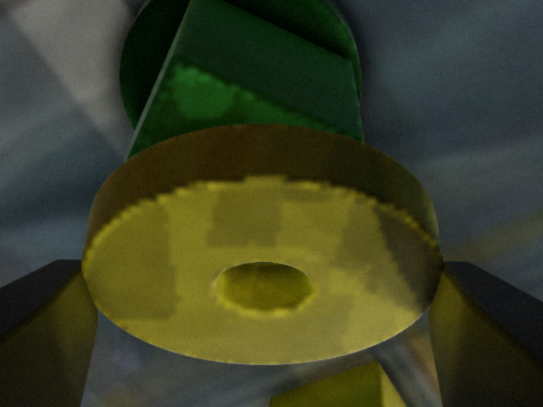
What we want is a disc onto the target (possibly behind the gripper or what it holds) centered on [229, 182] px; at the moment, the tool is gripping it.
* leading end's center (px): [263, 237]
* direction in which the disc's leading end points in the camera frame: [-0.01, -0.81, 0.59]
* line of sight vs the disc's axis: 56°
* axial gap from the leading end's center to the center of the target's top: 16.3 mm
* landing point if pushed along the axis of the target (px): [267, 172]
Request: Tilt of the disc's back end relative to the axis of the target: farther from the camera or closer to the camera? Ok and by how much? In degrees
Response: farther, 20°
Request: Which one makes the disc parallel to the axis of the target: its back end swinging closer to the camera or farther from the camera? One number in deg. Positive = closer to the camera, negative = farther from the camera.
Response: 20
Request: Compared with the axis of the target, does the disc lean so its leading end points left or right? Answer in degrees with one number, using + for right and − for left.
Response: -3
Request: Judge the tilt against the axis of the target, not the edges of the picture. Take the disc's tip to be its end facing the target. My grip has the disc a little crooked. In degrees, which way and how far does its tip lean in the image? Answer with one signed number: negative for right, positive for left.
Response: 3°
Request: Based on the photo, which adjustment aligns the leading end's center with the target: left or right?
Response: left
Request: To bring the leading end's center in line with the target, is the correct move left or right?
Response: left
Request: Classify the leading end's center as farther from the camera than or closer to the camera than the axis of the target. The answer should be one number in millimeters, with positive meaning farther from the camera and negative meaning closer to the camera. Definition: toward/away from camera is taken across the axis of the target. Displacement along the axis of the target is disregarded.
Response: -2.4
